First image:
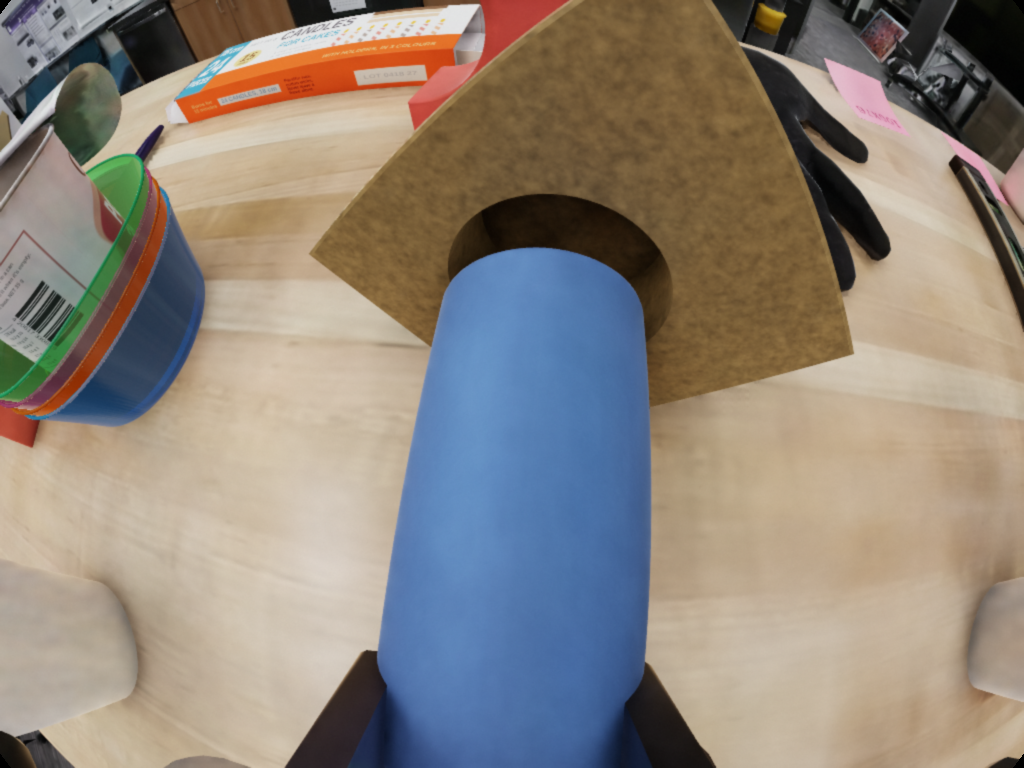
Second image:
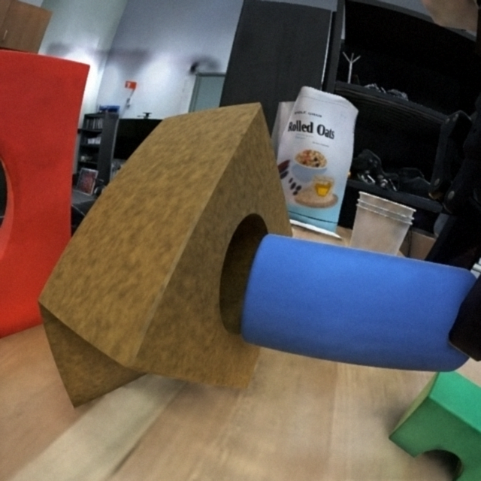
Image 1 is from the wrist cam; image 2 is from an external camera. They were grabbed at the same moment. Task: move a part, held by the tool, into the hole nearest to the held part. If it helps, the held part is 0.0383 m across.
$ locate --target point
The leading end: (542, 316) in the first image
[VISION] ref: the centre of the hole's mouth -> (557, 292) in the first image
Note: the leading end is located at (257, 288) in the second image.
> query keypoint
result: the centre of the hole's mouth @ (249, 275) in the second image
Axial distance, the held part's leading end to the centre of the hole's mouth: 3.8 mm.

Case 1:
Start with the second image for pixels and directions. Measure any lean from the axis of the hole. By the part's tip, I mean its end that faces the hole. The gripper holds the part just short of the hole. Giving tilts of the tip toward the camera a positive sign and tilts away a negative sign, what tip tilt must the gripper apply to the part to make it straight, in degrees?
-9°
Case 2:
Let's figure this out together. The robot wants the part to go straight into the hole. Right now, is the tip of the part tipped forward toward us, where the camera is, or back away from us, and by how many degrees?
Forward toward us, 9 degrees.
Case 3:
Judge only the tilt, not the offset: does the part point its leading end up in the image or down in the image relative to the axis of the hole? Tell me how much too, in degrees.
up, 1°
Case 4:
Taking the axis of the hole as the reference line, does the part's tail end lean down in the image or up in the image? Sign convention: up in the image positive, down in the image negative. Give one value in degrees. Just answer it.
-1
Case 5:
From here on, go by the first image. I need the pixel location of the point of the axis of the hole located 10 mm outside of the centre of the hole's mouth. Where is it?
(548, 331)
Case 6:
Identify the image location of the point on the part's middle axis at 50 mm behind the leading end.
(518, 594)
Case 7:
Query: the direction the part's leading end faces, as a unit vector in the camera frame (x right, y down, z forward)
[0.10, -0.88, 0.46]
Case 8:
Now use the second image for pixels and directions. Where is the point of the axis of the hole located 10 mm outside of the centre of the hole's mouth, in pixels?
(277, 280)
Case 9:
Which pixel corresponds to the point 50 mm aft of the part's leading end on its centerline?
(396, 313)
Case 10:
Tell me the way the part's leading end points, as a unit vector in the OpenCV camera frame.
[-0.95, -0.17, 0.27]
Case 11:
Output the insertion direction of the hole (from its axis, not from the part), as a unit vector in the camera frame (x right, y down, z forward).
[-0.91, -0.11, 0.41]
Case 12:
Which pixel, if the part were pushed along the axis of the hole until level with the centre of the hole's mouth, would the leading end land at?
(247, 286)
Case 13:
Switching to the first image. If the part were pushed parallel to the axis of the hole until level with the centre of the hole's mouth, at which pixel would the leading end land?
(545, 302)
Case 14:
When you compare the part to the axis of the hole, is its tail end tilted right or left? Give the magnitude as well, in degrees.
right, 8°
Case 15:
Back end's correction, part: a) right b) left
b
